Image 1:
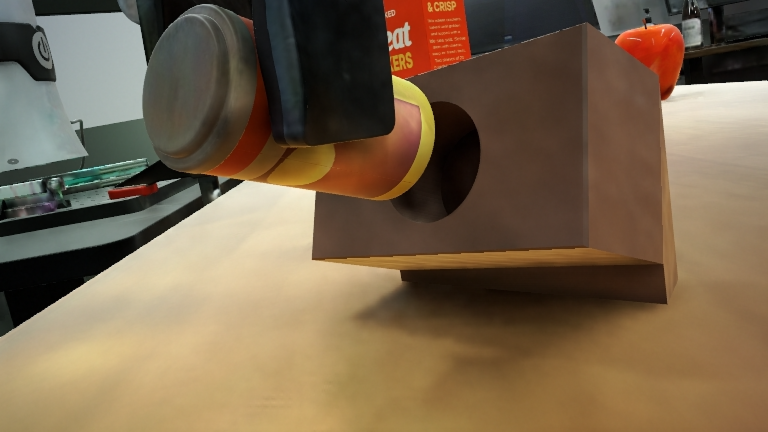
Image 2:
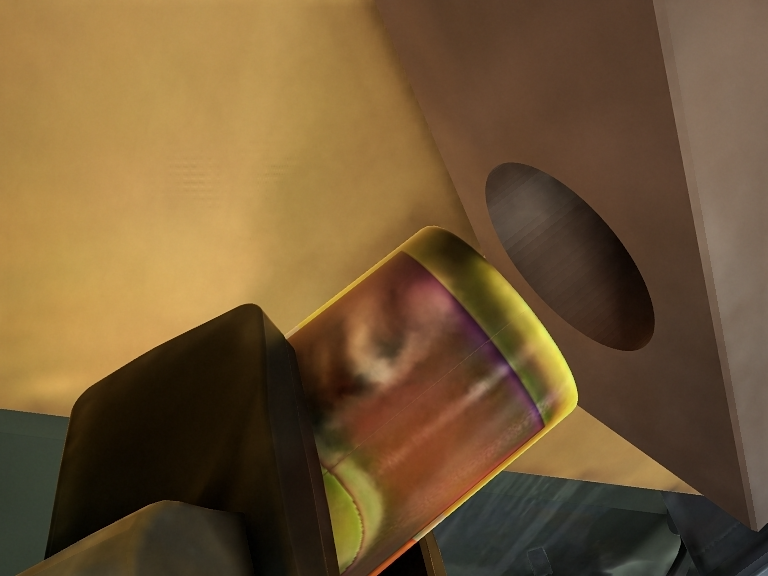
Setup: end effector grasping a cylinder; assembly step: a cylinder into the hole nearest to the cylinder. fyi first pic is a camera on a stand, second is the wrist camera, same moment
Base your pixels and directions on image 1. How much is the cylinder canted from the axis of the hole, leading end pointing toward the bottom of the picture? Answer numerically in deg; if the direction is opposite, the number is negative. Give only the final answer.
-2
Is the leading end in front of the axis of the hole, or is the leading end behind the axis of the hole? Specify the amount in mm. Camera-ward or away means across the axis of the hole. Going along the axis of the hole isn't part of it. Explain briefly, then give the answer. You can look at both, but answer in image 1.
Image 1: leading end at (387, 140), hole at (429, 162)
Image 2: leading end at (499, 314), hole at (562, 259)
Let g be the gap along the axis, d the offset away from image 1's camera, and s the offset downward in image 1
s ≈ -1.9 mm
In image 1 it looks 10.1 mm out along the axis: 0.68 g + 0.74 d + 0.01 s = 10.1
In image 2 it looks 9.4 mm out along the axis: 0.91 g - 0.37 d + 0.18 s = 9.4
Solving: g = 11.8 mm, d = 2.8 mm
=> Behind, 2.8 mm
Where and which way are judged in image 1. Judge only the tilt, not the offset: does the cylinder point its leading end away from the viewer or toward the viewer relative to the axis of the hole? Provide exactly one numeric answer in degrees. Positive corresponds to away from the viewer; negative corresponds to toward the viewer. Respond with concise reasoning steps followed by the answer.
Leading end at (387, 140)
50 mm back along its center line: (181, 85)
If it were straight, that would be at (173, 71)
The difference has a component of 10.3 px toward the viewer
At about 2.74 px/mm, that's 10.3 / 2.74 = 3.8 mm
Its rear end leans asin(3.8 / 50) = 4° that way, so its leading end points away from the viewer
=> 4
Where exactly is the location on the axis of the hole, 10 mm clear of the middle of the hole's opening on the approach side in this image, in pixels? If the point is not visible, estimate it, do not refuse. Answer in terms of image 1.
(399, 152)
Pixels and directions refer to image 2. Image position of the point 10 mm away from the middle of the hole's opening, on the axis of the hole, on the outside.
(501, 308)
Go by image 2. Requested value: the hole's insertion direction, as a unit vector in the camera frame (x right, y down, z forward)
[0.78, -0.59, 0.19]
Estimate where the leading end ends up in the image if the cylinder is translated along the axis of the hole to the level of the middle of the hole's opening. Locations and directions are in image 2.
(573, 255)
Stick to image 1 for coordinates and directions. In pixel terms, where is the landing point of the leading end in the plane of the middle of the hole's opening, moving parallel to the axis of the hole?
(423, 151)
